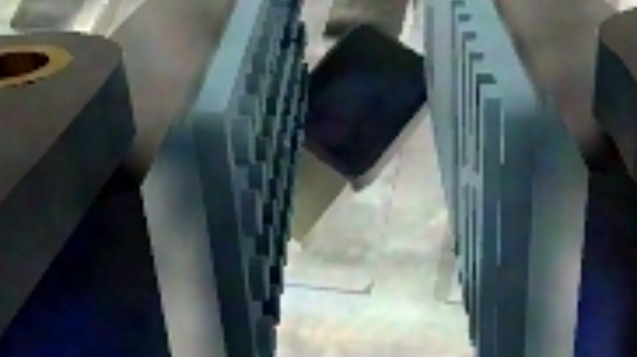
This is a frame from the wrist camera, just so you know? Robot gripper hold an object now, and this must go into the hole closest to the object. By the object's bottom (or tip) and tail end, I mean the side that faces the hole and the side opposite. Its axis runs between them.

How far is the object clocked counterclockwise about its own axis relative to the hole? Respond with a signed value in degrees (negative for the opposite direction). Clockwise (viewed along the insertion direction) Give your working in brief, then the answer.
Across its bottom, its midline runs from [267, 229] to [403, 65]
Matched to the hole, that would run from [316, 249] to [356, 48]
So it's rolled about 28° clockwise
So: -28

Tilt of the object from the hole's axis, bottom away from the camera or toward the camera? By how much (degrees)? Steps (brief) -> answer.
Bottom at [337, 145]
10 mm back along its center line: [332, 113]
If it were straight, that would be at [323, 96]
The difference has a component of 16.4 px toward the camera
At about 6.25 px/mm, that's 16.4 / 6.25 = 2.6 mm
Its tail end leans asin(2.6 / 10) = 15° that way, so its bottom points away from the camera
So: away, 15°

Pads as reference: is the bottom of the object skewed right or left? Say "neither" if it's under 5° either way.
neither

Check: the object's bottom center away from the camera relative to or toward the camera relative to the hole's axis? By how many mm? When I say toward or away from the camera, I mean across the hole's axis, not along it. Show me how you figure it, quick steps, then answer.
Bottom at [337, 145], hole at [326, 173]
Gap along the axis ≈ 6.0 mm
Pushed straight in, it lands at [344, 171]
Its miss has a component of 3.7 px toward the camera
Scale that way ≈ 5.85 px/mm
Offset = 3.7 / 5.85 = 0.6 mm
So: toward, 0.6 mm
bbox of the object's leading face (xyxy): [240, 46, 436, 254]
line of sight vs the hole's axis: 37°
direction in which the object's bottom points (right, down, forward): [0.06, 0.32, 0.95]
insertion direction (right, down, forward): [0.16, 0.54, 0.83]
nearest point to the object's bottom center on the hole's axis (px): [318, 147]
